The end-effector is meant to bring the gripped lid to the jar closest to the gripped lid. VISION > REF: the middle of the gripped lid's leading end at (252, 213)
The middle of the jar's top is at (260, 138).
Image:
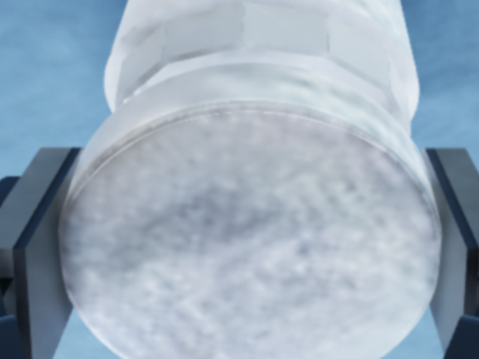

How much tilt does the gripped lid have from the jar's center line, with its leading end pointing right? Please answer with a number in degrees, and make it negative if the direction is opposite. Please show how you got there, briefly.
Leading end at (252, 213)
10 mm back along its center line: (250, 258)
If it were straight, that would be at (249, 273)
The difference has a component of 0.6 px right
At about 6.75 px/mm, that's 0.6 / 6.75 = 0.1 mm
Its back end leans asin(0.1 / 10) = 1° that way, so its leading end points left
So: -1

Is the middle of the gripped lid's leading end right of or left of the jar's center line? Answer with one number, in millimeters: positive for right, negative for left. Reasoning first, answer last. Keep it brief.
Leading end at (252, 213), jar at (260, 138)
Gap along the axis ≈ 14.3 mm
Pushed straight on, it lands at (256, 138)
Its miss has a component of 4.0 px left
Scale that way ≈ 5.97 px/mm
Offset = 4.0 / 5.97 = 0.7 mm
So: -0.7

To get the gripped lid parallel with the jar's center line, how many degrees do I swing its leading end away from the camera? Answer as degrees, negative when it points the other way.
-20

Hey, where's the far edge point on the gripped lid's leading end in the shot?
(246, 344)

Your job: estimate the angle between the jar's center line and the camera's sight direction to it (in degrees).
55°

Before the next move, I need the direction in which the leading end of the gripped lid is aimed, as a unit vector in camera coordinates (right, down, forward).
[-0.01, -0.45, 0.89]

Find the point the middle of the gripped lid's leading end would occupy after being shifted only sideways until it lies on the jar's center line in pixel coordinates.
(256, 214)

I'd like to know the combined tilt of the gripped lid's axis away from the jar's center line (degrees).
20°
